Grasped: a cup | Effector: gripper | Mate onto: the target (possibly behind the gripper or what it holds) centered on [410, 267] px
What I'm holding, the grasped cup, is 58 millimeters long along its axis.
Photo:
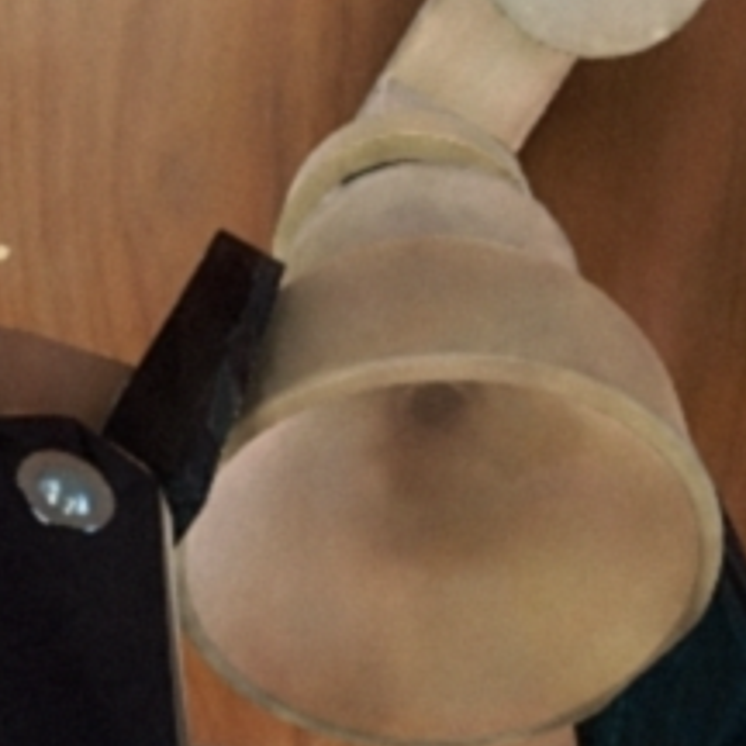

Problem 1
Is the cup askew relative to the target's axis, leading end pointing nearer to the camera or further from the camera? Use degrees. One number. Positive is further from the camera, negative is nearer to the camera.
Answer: 1
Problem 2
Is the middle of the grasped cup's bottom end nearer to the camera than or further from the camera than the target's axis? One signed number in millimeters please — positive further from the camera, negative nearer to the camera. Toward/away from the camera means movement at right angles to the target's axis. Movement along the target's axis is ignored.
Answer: 1.9
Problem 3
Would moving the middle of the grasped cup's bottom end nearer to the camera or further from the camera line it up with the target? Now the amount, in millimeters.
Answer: nearer, 1.9 mm
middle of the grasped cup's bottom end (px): [429, 300]
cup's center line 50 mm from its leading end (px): [440, 539]
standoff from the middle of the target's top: 7.3 mm
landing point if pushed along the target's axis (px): [428, 279]
